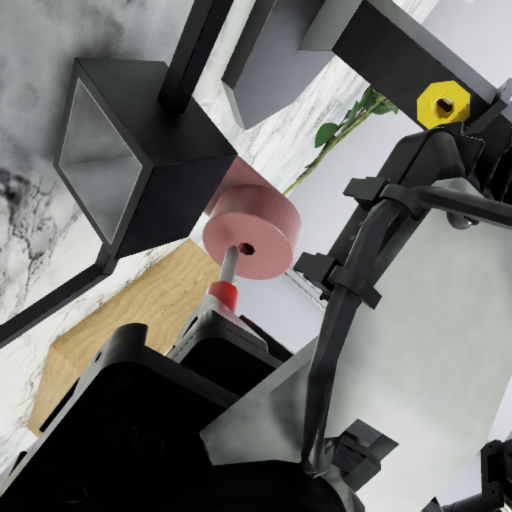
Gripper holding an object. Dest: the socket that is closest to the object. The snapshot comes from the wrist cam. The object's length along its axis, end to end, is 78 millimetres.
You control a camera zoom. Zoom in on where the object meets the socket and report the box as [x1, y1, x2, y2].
[180, 200, 280, 300]
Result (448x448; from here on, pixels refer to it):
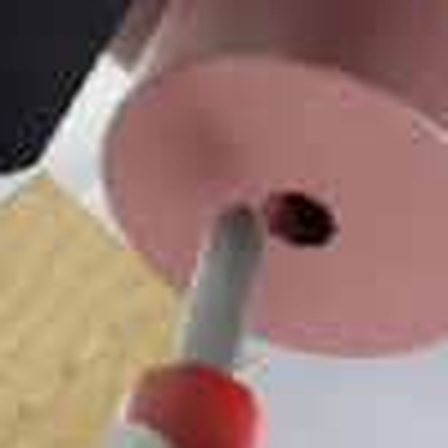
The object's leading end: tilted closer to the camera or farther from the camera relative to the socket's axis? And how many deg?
Farther, 11 deg
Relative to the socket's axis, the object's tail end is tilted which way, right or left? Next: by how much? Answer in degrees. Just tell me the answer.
Right, 7 deg
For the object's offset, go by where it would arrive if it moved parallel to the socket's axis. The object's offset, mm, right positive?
-7 mm
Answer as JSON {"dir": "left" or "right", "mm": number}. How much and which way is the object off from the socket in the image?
{"dir": "left", "mm": 7}
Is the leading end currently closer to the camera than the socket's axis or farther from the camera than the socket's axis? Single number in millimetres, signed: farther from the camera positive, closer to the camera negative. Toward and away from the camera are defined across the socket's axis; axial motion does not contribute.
-3
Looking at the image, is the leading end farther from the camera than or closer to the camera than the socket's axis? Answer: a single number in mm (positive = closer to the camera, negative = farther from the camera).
3
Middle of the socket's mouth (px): [297, 220]
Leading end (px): [242, 212]
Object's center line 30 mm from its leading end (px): [203, 375]
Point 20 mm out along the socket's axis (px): [249, 336]
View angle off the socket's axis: 49 deg
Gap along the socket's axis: 5 mm
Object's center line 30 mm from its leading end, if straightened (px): [161, 395]
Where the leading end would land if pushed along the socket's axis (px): [253, 186]
